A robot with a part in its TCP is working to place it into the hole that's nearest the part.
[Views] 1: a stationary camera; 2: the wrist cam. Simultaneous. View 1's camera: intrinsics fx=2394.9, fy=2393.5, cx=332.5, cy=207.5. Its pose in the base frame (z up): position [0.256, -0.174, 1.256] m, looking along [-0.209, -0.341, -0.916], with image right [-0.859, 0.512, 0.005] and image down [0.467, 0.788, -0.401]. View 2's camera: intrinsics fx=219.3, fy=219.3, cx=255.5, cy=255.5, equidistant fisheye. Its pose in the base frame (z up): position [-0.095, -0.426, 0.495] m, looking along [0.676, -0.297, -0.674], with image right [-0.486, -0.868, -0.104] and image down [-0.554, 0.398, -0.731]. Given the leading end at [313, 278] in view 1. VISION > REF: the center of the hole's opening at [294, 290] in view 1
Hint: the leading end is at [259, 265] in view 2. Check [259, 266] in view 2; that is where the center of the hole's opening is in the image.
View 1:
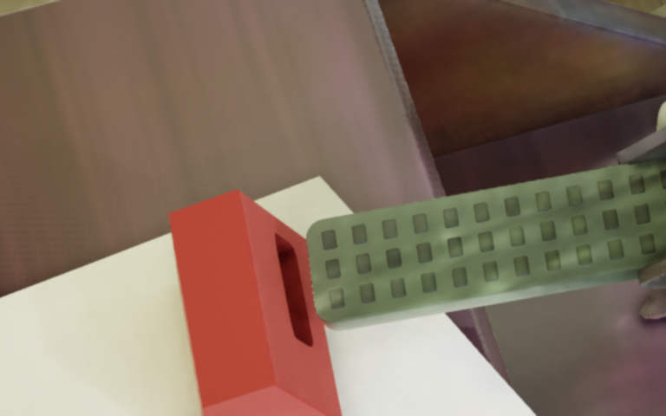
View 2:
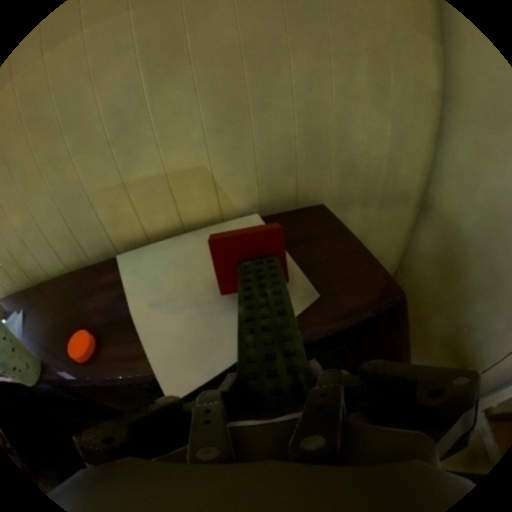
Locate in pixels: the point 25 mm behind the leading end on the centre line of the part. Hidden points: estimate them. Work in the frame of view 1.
[371, 268]

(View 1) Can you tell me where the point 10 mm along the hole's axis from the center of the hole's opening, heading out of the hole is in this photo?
[315, 283]

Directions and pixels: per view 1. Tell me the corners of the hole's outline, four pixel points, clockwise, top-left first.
[273, 231], [294, 246], [314, 350], [293, 336]

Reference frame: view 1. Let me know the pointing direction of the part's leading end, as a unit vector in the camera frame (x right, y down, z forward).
[-0.97, 0.17, 0.15]

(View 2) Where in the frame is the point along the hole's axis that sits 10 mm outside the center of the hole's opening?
[260, 269]

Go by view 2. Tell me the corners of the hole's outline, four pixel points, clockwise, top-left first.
[237, 261], [278, 253], [280, 271], [241, 278]

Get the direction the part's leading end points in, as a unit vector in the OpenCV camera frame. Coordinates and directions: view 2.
[-0.05, -0.50, 0.86]

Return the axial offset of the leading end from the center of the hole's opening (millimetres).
12.0

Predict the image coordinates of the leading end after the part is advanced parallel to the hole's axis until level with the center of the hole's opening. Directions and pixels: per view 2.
[258, 261]

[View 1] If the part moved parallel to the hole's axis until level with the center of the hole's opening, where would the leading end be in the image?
[288, 287]

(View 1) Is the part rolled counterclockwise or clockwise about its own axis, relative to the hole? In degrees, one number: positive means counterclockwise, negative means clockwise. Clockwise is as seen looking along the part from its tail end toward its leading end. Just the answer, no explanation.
3

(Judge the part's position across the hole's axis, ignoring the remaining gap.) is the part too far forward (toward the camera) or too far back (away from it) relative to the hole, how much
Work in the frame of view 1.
too far forward, 6.1 mm

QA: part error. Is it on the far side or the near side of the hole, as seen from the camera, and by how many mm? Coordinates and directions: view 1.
Near side, 6.1 mm

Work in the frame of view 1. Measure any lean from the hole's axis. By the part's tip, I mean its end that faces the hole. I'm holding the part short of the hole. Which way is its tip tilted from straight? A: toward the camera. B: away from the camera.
A

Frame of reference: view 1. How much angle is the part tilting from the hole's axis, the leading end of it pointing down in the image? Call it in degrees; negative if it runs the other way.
-9

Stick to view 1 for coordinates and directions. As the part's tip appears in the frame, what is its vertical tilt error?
Tip tilted up
